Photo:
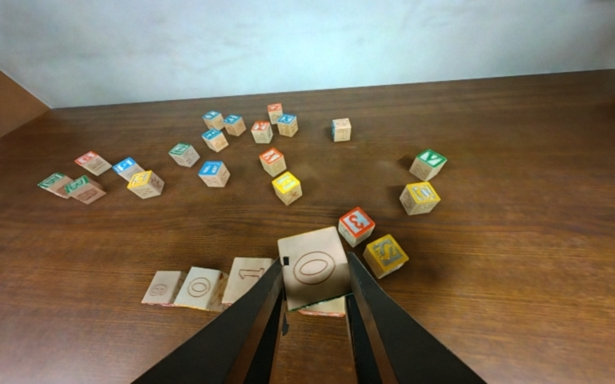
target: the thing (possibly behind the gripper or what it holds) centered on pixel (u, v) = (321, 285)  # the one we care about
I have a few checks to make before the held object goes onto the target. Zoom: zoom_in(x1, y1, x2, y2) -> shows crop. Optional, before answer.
zoom_in(260, 240, 380, 360)
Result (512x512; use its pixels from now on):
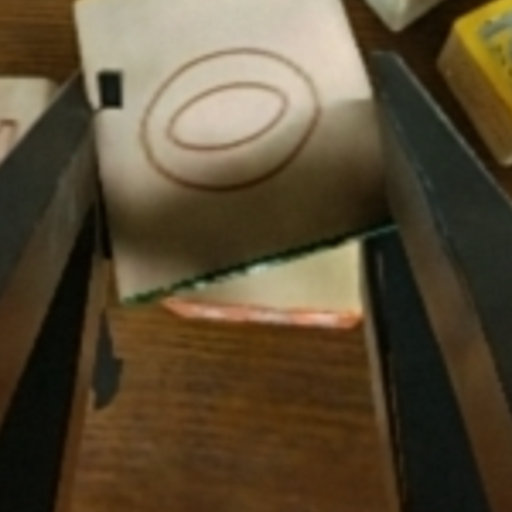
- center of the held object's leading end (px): (226, 147)
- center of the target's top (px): (262, 195)
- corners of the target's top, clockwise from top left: (177, 91), (352, 98), (364, 318), (160, 304)
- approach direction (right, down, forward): [0.09, 0.60, 0.79]
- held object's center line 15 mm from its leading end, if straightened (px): (218, 117)
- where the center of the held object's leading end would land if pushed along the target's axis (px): (234, 177)
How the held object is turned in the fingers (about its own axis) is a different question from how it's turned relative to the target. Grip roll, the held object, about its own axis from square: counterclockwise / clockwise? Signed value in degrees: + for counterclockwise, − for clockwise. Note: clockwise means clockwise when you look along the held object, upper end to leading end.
15
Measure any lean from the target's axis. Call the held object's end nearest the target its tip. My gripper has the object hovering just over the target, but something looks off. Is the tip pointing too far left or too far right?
Too far left.
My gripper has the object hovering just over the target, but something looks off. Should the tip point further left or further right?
Further right.
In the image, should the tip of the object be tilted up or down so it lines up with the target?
down
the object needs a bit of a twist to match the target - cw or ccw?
cw
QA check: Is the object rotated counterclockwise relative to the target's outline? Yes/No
Yes
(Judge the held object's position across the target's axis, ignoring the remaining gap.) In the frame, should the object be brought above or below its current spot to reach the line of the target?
Below
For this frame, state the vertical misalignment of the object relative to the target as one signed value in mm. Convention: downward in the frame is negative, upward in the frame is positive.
+2.6 mm
